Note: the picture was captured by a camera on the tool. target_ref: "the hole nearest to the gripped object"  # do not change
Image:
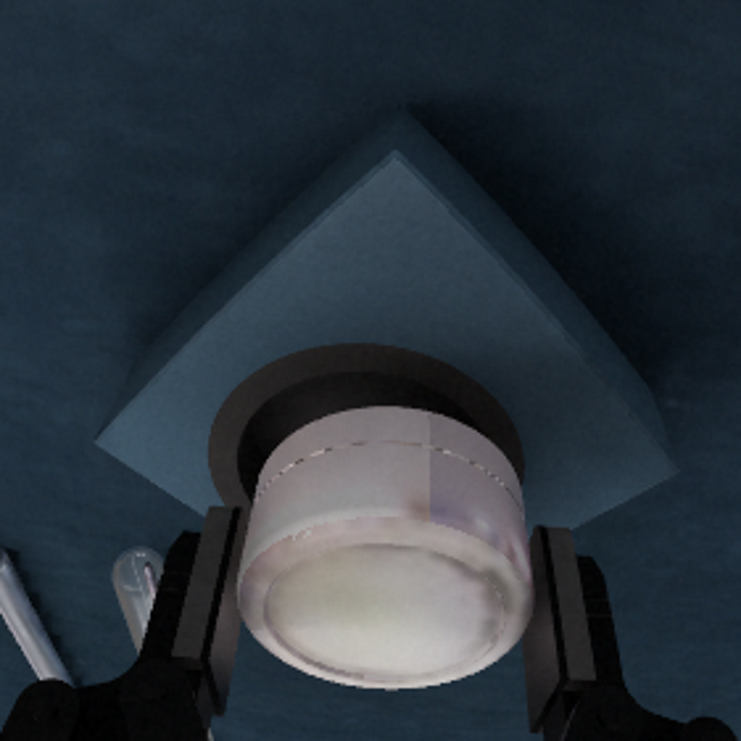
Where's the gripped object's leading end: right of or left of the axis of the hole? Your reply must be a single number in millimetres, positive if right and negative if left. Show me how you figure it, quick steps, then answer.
Leading end at [389, 505], hole at [364, 476]
Gap along the axis ≈ 14.9 mm
Pushed straight in, it lands at [391, 460]
Its miss has a component of 26.1 px right
Scale that way ≈ 4.13 px/mm
Offset = 26.1 / 4.13 = 6.3 mm
Final answer: 6.3

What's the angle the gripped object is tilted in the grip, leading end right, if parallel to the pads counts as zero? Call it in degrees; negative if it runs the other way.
0

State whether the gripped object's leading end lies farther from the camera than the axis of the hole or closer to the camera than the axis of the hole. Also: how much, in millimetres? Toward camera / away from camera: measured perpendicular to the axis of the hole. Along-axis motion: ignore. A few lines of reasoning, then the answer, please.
Leading end at [389, 505], hole at [364, 476]
Gap along the axis ≈ 14.9 mm
Pushed straight in, it lands at [391, 460]
Its miss has a component of 18.6 px closer to the camera
Scale that way ≈ 2.98 px/mm
Offset = 18.6 / 2.98 = 6.2 mm
Final answer: Closer, 6.2 mm
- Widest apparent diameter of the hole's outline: 257 px
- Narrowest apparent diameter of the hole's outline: 186 px
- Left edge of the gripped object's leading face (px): [259, 496]
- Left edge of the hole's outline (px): [237, 466]
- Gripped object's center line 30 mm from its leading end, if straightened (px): [381, 615]
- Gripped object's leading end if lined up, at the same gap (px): [359, 521]
